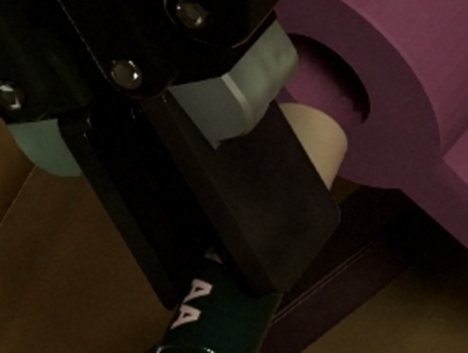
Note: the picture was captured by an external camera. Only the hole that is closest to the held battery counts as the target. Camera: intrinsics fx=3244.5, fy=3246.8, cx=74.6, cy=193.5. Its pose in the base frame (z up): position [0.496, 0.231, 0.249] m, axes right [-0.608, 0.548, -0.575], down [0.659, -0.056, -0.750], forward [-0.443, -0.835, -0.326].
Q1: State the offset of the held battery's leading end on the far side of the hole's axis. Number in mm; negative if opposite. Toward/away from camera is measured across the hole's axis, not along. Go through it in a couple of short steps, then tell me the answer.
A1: Leading end at (309, 123), hole at (320, 80)
Gap along the axis ≈ 9.2 mm
Pushed straight in, it lands at (342, 86)
Its miss has a component of 10.8 px towards the camera
Scale that way ≈ 3.2 px/mm
Offset = 10.8 / 3.2 = 3.4 mm
Answer: -3.4

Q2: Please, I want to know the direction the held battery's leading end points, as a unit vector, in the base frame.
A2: [-0.96, -0.18, 0.19]

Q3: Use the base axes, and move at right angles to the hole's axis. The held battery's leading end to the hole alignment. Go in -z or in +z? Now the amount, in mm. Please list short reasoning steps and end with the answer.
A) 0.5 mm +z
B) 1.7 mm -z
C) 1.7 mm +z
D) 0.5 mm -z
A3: Move right ≈ -3.3 mm, along [0.00, 0.40, -0.92]
Move away from the camera ≈ 3.4 mm, along [0.00, -0.92, -0.40]
z: -3.3 × -0.92 + 3.4 × -0.4 = 1.7 mm
Answer: C

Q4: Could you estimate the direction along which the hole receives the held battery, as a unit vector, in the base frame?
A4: [-1.00, 0.00, 0.00]

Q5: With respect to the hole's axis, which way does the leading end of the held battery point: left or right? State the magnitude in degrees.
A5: 14 deg left

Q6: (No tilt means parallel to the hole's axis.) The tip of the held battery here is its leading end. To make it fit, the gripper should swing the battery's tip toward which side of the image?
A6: Right

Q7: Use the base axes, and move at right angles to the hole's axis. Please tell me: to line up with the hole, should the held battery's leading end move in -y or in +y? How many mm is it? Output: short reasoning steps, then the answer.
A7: Move right ≈ -3.3 mm, along [0.00, 0.40, -0.92]
Move away from the camera ≈ 3.4 mm, along [0.00, -0.92, -0.40]
y: -3.3 × 0.4 + 3.4 × -0.92 = -4.4 mm
Answer: 4.4 mm -y
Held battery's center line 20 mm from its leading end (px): (266, 220)
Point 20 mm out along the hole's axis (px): (247, 161)
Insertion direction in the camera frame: [0.61, -0.66, 0.44]
